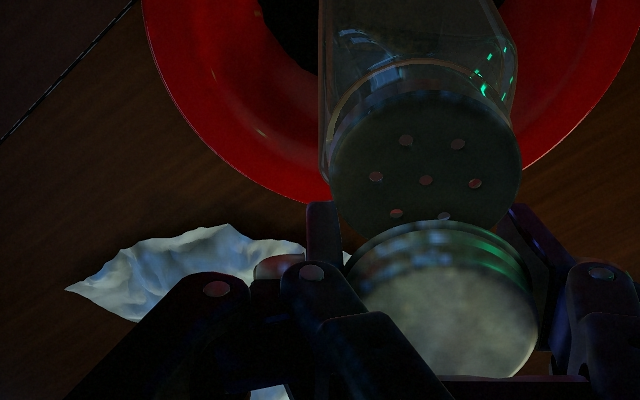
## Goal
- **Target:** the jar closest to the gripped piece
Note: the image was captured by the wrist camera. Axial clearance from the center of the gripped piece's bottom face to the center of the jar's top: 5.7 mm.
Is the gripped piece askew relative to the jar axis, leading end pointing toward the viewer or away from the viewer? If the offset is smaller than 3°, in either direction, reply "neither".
neither
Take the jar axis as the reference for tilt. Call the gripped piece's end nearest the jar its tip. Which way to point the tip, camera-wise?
Toward the camera.
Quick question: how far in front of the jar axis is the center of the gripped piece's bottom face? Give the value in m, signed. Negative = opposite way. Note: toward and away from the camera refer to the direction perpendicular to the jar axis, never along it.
-0.029
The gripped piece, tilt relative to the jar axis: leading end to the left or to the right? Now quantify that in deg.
Right, 1°
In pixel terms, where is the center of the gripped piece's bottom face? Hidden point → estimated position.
[433, 298]
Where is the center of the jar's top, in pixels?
[425, 182]
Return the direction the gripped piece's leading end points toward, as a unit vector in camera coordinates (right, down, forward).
[-0.01, -0.59, 0.81]
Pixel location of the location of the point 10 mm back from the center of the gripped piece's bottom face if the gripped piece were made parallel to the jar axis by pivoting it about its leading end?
[440, 332]
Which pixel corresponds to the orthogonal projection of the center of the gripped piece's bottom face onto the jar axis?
[430, 199]
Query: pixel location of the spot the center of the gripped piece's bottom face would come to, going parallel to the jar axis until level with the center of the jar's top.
[429, 280]
